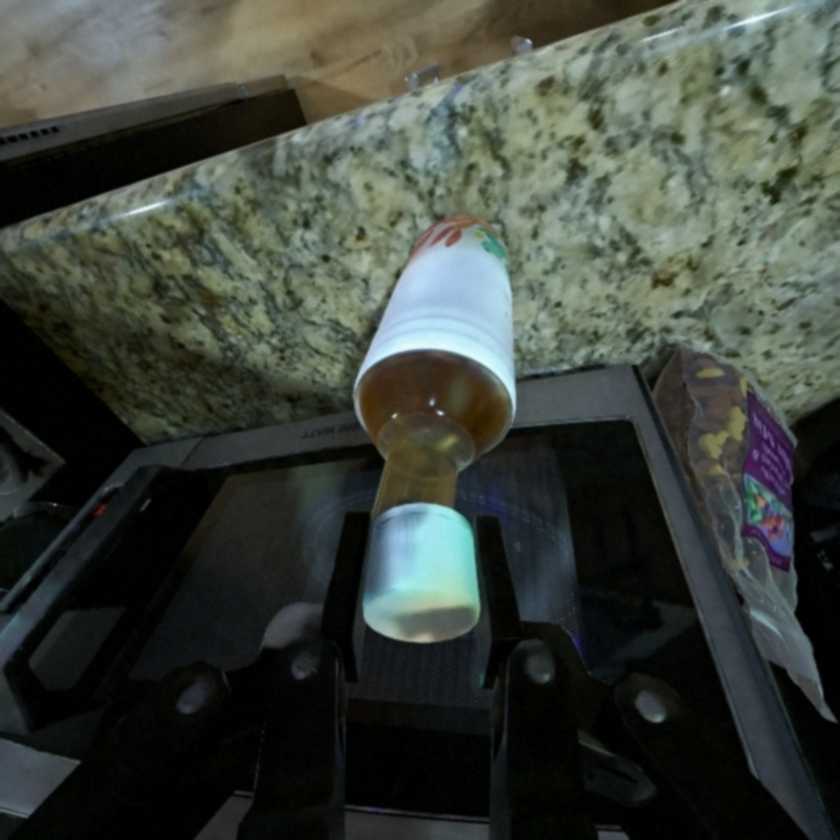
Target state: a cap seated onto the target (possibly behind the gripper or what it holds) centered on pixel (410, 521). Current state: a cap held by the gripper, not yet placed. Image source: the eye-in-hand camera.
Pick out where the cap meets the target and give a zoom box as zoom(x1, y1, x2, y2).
zoom(330, 450, 530, 650)
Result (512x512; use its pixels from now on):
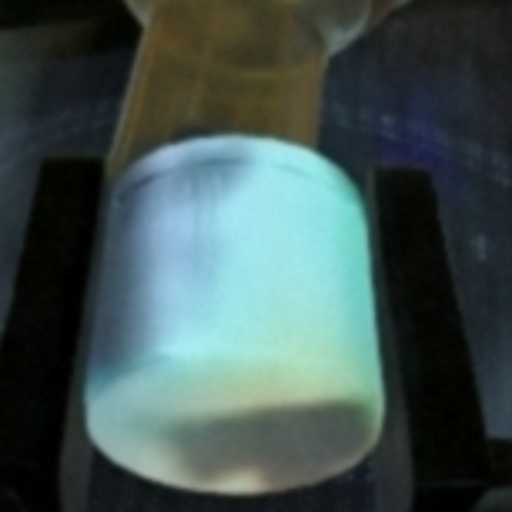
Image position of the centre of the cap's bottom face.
(235, 219)
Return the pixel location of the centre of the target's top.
(206, 181)
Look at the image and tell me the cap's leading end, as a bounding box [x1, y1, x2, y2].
[105, 134, 365, 292]
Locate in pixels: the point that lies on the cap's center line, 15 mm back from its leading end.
(233, 342)
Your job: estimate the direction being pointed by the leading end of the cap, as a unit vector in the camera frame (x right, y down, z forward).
[0.02, -0.64, 0.77]
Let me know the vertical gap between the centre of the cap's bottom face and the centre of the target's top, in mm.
4.9 mm
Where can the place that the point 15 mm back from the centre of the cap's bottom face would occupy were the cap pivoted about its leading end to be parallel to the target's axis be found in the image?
(216, 346)
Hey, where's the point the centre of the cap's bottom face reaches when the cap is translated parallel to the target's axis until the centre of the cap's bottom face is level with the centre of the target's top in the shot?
(241, 183)
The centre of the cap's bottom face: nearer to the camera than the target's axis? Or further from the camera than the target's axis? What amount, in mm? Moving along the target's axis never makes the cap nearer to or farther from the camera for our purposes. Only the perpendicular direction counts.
Nearer, 1.0 mm
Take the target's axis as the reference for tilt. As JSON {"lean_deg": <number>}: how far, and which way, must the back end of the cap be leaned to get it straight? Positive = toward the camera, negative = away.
{"lean_deg": -5}
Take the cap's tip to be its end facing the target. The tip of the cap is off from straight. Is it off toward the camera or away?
away
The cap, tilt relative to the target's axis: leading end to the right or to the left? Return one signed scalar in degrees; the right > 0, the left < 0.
-6
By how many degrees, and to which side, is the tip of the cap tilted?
6° to the left
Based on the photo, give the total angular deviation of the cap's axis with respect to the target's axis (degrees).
8 deg
